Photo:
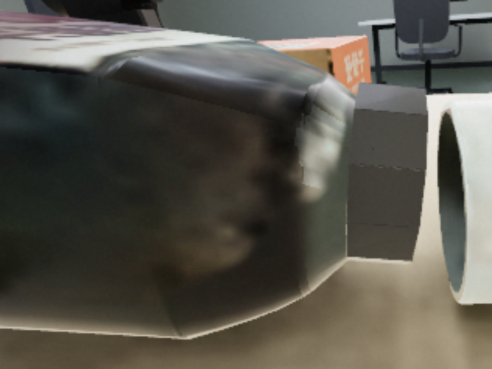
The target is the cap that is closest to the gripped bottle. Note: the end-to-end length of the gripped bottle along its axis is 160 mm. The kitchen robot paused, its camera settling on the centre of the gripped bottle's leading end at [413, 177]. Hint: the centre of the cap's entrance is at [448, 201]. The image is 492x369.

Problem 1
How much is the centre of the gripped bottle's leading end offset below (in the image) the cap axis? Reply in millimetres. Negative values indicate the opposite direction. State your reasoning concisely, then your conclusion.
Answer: Leading end at [413, 177], cap at [448, 201]
Gap along the axis ≈ 7.6 mm
Pushed straight in, it lands at [448, 175]
Its miss has a component of 25.5 px toward the top of the picture
Scale that way ≈ 4.59 px/mm
Offset = 25.5 / 4.59 = 5.6 mm
Answer: -5.6
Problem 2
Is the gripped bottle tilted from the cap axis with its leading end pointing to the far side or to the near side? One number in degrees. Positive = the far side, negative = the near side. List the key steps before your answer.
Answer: If it were straight, the gripped bottle would be seen about 88° from end-on
It's seen about 83° from end-on
Its tail end leans 88 - 83 = 5° to the near side, so its leading end points to the far side
Answer: 5
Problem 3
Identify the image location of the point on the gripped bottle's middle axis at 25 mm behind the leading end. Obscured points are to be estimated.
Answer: [296, 167]
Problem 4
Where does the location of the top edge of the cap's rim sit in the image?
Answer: [444, 113]
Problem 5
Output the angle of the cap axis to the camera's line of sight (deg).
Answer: 82
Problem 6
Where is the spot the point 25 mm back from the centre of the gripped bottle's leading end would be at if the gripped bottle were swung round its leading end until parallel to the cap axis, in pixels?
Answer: [299, 182]
